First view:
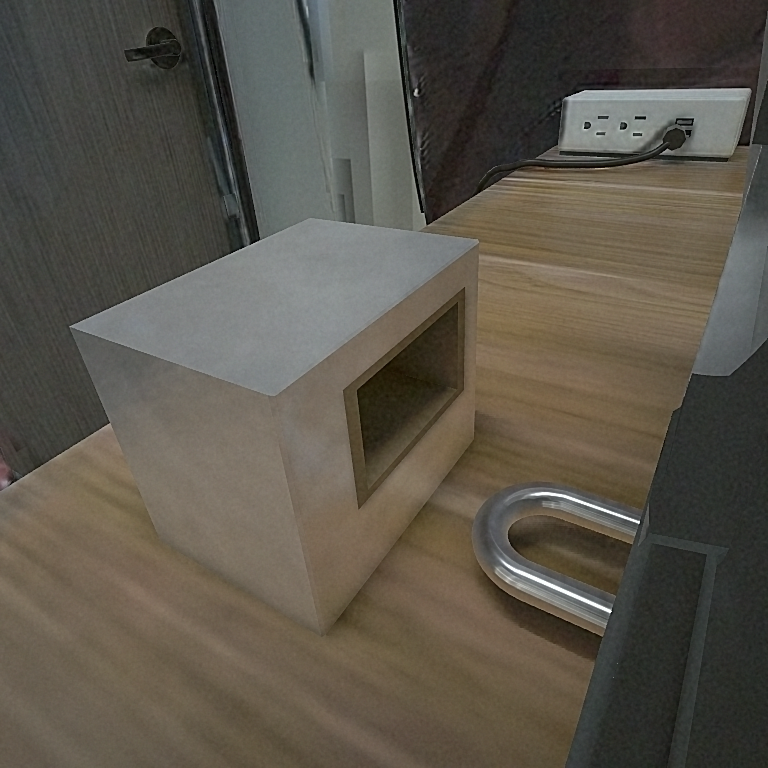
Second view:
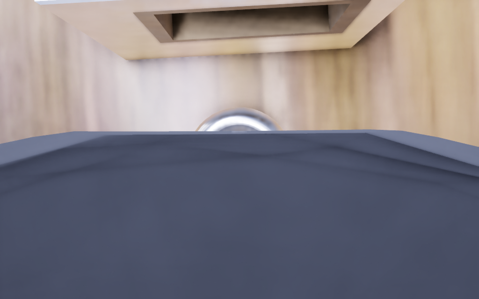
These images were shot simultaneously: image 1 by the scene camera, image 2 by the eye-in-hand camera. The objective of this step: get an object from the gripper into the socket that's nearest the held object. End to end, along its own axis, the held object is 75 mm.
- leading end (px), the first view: (478, 512)
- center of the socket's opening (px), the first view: (415, 389)
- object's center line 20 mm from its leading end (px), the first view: (562, 544)
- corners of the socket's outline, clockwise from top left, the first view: (356, 390), (457, 301), (457, 389), (368, 489)
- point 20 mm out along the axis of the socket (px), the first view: (496, 413)
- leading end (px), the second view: (236, 107)
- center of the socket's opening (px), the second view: (251, 24)
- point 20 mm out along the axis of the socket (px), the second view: (255, 103)
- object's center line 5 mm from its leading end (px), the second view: (237, 123)
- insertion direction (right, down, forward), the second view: [-0.05, -1.00, -0.02]
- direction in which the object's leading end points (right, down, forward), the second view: [-0.05, -1.00, -0.01]
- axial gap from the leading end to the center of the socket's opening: 18.9 mm
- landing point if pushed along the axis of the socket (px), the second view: (233, 46)
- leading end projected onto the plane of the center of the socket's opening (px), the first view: (408, 486)
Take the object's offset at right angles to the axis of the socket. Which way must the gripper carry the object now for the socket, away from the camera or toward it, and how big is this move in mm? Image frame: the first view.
Toward the camera, 14.0 mm.
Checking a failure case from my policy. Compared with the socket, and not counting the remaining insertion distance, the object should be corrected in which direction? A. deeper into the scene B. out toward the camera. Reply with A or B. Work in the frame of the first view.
B
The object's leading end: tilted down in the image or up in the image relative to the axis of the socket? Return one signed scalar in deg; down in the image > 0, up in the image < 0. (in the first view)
1
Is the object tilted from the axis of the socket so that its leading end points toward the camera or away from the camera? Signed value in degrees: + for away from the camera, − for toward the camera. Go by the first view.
0
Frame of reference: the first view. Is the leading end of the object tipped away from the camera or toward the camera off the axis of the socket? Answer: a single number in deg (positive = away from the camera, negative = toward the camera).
0
